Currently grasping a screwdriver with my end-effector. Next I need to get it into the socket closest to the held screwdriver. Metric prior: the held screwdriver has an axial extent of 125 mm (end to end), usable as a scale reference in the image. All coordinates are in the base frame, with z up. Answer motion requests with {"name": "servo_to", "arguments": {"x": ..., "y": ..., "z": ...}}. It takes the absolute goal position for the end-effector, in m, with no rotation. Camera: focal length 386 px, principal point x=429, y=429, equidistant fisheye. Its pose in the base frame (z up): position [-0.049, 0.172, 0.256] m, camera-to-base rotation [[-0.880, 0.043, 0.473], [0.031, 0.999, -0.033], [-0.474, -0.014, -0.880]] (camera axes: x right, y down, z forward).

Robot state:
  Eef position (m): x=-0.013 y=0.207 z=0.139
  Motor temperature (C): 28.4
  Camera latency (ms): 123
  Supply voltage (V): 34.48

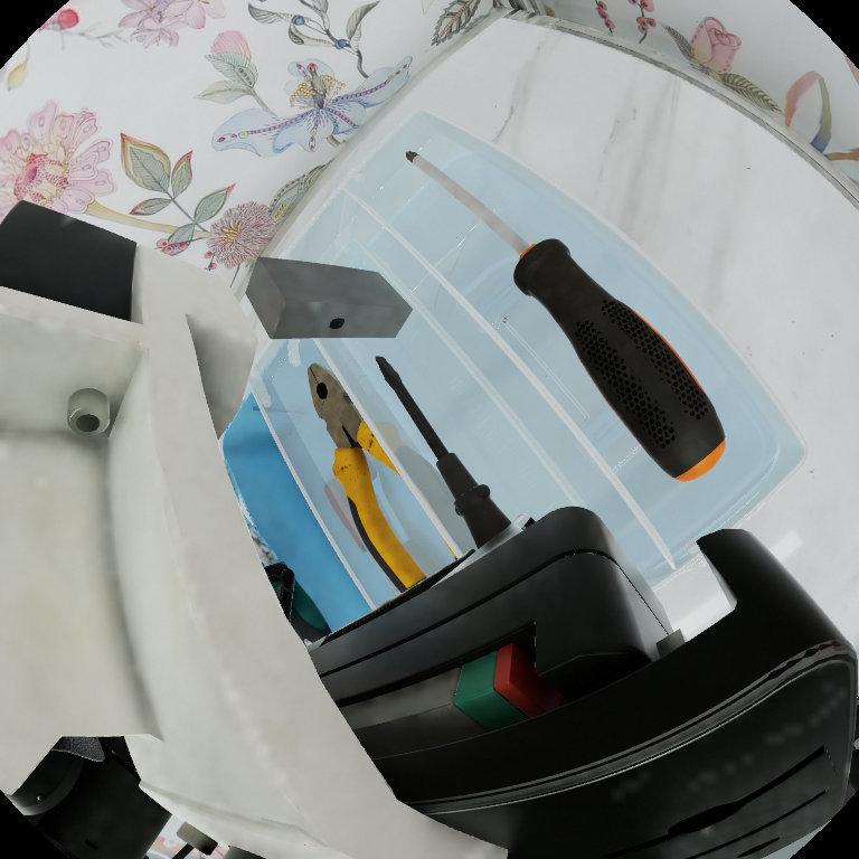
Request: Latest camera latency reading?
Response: 123 ms
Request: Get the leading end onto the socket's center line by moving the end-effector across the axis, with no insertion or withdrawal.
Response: {"name": "servo_to", "arguments": {"x": -0.012, "y": 0.208, "z": 0.148}}
